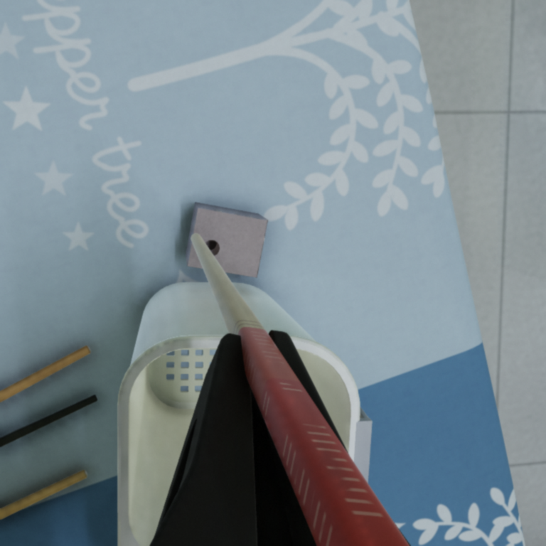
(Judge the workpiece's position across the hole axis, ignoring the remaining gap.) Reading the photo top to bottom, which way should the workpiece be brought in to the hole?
Toward the bottom

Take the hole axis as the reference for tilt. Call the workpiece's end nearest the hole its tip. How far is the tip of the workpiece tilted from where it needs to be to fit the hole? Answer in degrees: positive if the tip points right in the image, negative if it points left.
-2°

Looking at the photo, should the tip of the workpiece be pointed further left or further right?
It should be pointed further right.

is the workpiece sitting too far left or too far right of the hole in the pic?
too far left

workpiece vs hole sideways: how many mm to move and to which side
7 mm, right

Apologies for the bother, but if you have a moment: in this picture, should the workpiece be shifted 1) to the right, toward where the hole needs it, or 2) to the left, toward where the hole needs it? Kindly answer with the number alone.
1
